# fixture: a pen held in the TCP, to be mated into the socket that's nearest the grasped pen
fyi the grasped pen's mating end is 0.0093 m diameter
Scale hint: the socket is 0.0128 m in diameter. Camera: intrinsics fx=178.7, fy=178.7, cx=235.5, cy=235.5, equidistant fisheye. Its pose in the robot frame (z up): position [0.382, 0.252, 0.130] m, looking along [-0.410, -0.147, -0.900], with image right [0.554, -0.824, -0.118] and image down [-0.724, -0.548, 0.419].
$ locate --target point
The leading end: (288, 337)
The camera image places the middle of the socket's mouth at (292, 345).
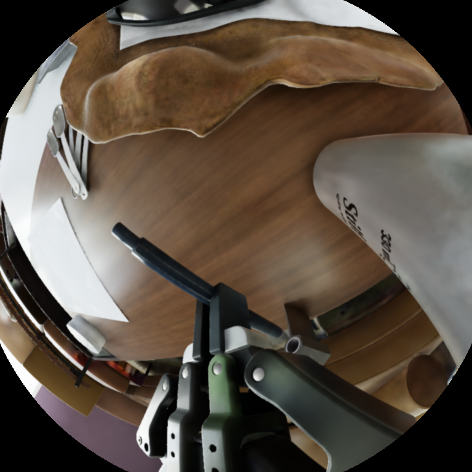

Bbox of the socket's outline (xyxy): [287, 338, 298, 352]
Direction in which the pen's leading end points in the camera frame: [0.69, 0.61, 0.40]
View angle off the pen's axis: 34 degrees
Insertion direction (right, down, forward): [0.82, 0.55, 0.15]
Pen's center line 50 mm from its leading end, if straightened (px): (237, 314)
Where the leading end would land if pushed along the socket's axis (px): (293, 339)

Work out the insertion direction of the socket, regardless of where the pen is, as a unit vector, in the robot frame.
[0.00, -1.00, 0.00]

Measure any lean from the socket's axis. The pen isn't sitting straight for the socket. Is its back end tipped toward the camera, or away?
Toward

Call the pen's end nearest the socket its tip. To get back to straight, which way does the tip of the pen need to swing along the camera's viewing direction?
Toward the camera

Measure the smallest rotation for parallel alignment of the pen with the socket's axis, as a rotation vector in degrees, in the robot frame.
[-11, 0, 13]

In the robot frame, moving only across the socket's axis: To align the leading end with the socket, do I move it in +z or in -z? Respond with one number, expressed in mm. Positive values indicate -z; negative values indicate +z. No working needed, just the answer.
-4.6

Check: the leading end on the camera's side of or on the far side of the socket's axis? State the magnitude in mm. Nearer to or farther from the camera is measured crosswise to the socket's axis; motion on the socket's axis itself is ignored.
Far side, 1.7 mm

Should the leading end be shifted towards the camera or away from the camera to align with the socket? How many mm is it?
Towards, 1.7 mm

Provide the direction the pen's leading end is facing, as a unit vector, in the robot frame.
[-0.22, -0.96, -0.18]

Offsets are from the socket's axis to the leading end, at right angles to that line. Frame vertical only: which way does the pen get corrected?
Toward the bottom

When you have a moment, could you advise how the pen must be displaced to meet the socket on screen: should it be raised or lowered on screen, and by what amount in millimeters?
Lowered, 4.7 mm
